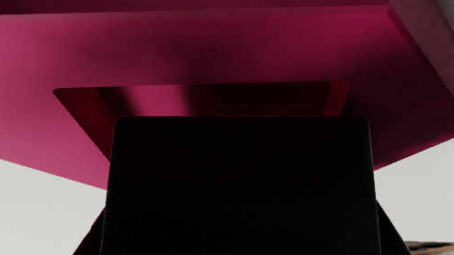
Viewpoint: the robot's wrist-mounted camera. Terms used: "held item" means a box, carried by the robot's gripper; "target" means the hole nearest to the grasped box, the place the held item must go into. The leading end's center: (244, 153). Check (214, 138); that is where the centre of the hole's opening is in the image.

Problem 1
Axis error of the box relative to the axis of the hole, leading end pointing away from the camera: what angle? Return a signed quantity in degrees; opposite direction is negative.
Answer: -1

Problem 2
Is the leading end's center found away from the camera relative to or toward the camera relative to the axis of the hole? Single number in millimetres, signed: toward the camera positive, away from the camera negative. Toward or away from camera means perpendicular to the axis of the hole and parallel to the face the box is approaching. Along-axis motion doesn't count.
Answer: -4.9

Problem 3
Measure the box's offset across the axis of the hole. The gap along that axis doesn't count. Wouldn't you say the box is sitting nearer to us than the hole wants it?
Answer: No

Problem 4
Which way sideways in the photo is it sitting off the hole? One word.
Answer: right

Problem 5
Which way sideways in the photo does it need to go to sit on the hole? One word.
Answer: left

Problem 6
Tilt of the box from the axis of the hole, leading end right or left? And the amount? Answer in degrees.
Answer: 1 degree right

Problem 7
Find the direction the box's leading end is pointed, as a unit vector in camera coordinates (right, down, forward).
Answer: [-0.01, -0.91, 0.41]

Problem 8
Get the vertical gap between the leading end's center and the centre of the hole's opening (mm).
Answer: 2.0

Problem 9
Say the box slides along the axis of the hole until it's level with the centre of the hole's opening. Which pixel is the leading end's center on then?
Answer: (244, 145)
